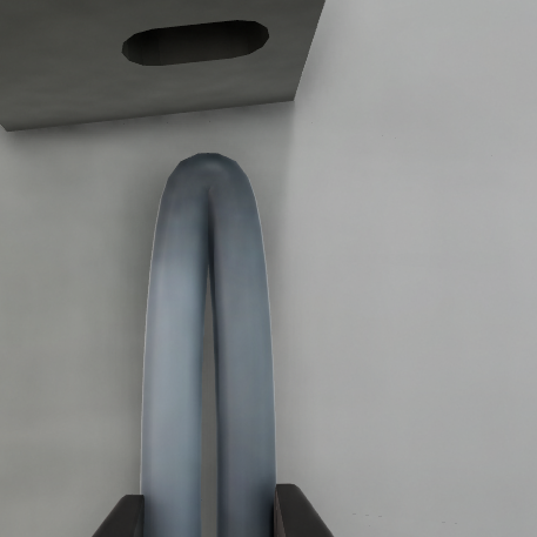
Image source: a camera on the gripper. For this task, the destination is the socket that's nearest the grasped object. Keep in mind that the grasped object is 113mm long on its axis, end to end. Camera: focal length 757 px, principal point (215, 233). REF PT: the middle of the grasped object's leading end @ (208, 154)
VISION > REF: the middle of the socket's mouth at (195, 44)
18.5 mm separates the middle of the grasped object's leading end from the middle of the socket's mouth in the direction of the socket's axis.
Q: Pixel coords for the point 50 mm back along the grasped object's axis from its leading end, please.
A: (208, 478)

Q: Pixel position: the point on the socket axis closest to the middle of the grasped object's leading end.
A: (208, 153)

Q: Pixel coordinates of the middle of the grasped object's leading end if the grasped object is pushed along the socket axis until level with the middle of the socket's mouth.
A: (195, 45)

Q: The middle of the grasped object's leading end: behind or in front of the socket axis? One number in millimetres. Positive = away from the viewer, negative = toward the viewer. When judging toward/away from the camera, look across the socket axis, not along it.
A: 0.6

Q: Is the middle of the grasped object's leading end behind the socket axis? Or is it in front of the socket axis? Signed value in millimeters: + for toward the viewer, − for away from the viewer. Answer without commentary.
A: -0.6

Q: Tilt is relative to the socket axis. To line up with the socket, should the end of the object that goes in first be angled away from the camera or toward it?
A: toward

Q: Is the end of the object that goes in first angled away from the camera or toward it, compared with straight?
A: away

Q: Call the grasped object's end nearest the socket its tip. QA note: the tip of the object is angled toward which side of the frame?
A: Right

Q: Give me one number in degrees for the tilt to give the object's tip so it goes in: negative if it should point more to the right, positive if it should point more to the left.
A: +6°
